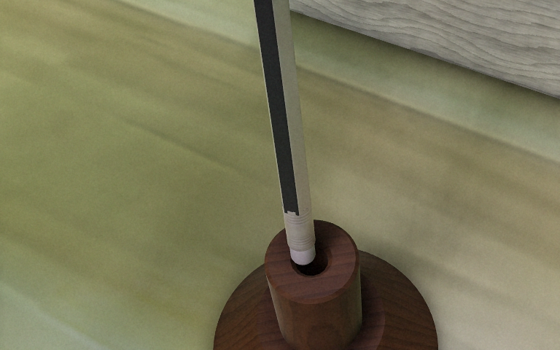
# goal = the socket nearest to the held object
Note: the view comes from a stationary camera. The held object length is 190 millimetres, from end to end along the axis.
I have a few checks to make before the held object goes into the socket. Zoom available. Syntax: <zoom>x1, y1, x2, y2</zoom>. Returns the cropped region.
<zoom>250, 170, 380, 300</zoom>
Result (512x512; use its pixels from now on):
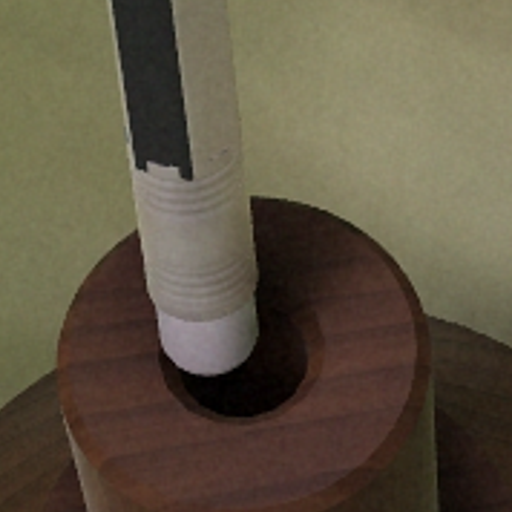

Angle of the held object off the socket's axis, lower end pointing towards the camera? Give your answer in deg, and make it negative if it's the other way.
12.8

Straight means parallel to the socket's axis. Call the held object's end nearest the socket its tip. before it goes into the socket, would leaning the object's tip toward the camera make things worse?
yes
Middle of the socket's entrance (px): (241, 350)
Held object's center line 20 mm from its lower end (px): (184, 137)
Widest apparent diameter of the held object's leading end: 98 px
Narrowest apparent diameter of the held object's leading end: 73 px
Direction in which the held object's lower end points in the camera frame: [0.11, 0.74, 0.67]
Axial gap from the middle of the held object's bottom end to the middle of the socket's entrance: 2 mm
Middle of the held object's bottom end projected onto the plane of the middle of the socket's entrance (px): (212, 356)
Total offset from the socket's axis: 2 mm
